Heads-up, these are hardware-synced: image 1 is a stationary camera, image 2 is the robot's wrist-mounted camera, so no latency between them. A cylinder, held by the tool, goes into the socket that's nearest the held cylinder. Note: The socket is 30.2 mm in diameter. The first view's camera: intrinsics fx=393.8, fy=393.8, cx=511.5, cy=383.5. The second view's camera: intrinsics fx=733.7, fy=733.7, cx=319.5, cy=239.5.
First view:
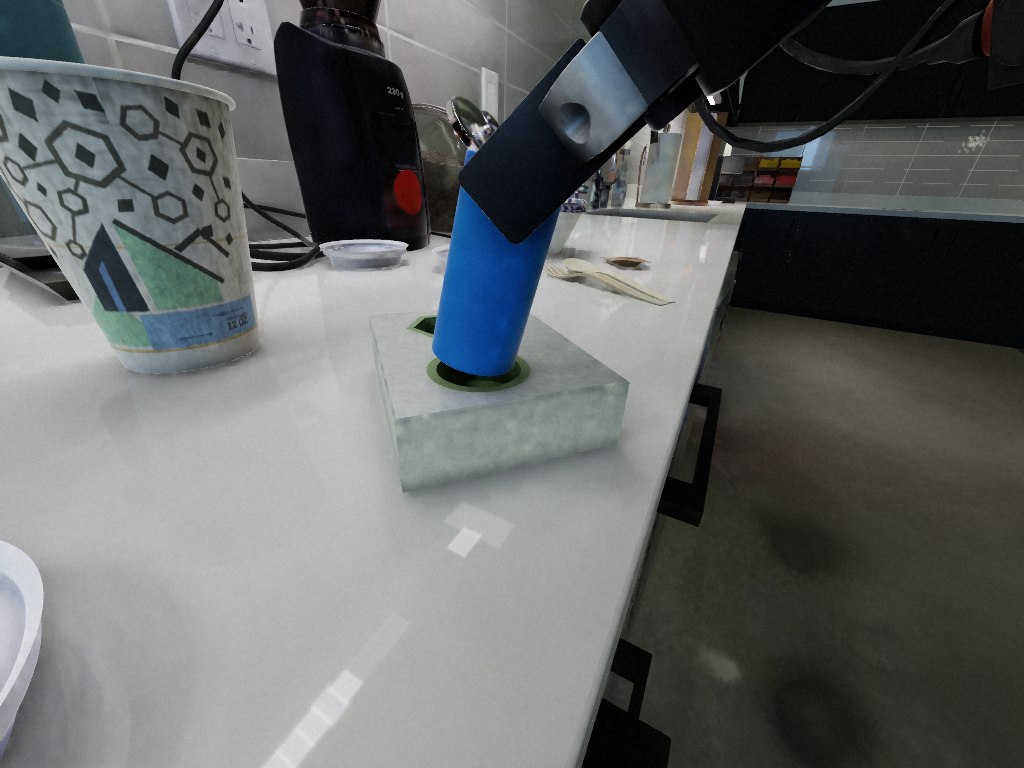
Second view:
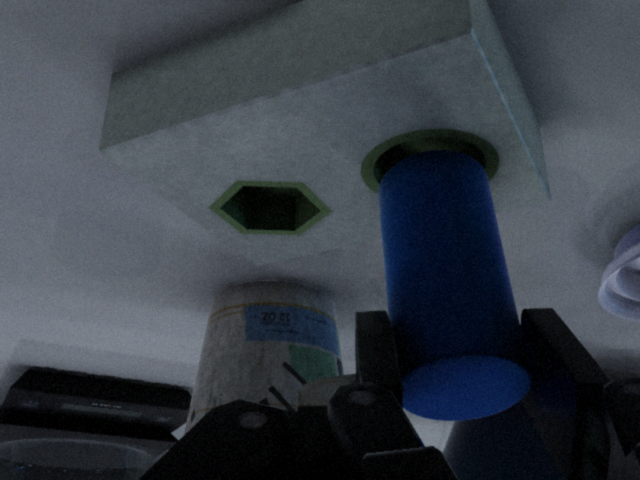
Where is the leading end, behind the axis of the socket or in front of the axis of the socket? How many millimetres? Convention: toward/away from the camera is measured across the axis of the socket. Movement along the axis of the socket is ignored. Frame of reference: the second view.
Behind, 1.9 mm

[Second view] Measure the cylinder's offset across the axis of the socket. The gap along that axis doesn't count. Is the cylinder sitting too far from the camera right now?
Yes

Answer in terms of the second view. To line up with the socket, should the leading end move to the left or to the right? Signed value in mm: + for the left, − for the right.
0.5

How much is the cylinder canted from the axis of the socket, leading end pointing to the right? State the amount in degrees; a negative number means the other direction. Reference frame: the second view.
-3

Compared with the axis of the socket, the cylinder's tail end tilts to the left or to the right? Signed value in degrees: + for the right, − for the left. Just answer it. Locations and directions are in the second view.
3

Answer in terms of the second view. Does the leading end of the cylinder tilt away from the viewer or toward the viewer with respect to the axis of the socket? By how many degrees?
Away, 13 deg

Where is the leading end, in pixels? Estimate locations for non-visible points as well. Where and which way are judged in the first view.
(473, 354)

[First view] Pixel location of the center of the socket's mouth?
(479, 367)

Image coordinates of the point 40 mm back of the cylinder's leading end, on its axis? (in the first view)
(501, 238)

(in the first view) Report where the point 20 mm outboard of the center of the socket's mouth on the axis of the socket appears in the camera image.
(478, 313)

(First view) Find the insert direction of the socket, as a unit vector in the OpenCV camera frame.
[-0.03, 0.89, 0.45]

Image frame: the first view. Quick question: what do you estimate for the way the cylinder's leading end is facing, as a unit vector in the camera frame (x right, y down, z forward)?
[-0.26, 0.84, 0.48]

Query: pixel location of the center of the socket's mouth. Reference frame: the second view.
(429, 169)

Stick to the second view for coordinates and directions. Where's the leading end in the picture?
(432, 189)

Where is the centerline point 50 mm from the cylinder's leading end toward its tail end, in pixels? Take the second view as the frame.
(458, 348)

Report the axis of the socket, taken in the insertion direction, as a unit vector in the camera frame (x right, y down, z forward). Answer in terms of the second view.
[0.01, -0.89, 0.46]

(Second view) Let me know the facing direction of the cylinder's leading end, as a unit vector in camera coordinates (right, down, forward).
[-0.01, -0.76, 0.65]

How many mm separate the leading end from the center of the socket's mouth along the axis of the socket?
5.3 mm

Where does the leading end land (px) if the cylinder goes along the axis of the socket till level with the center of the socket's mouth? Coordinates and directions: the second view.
(431, 172)

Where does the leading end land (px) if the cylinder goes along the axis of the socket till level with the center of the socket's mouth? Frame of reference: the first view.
(473, 368)

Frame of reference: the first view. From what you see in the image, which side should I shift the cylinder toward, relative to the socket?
The right

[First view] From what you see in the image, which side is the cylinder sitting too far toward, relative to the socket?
The left
